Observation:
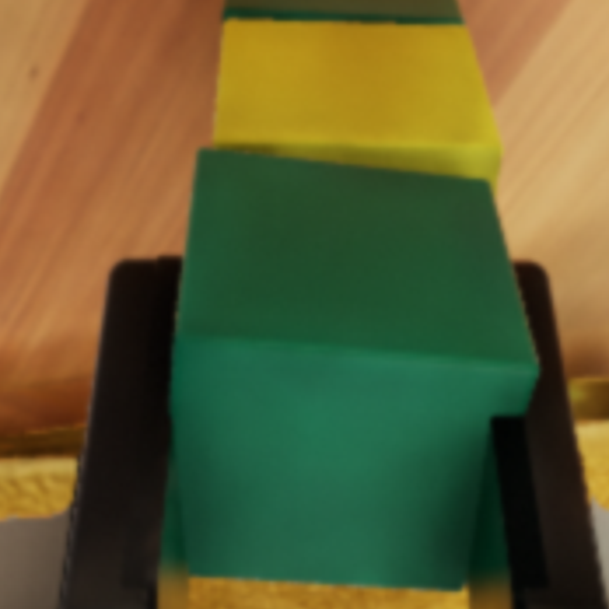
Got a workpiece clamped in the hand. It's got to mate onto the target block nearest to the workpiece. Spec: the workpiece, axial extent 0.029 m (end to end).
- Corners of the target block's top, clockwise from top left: (210, 140), (506, 146), (471, 368), (219, 367)
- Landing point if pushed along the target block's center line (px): (325, 265)
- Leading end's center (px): (326, 280)
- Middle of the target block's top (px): (352, 264)
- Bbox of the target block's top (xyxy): [210, 140, 506, 368]
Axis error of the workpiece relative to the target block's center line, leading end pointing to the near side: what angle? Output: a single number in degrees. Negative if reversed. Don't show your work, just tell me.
0
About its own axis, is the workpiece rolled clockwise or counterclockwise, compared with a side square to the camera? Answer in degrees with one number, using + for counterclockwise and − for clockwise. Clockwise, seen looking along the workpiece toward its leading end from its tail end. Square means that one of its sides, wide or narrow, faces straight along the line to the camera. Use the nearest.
-10
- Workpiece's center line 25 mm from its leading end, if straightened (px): (334, 447)
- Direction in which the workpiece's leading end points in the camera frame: [-0.05, -0.66, 0.75]
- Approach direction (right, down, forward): [-0.06, -0.66, 0.75]
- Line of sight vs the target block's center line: 36°
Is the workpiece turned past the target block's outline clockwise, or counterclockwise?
clockwise
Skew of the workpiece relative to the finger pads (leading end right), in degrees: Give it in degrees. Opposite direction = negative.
0
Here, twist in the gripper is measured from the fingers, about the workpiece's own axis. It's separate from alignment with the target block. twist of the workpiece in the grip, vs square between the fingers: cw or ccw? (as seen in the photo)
cw
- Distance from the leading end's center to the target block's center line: 0.003 m
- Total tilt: 0°
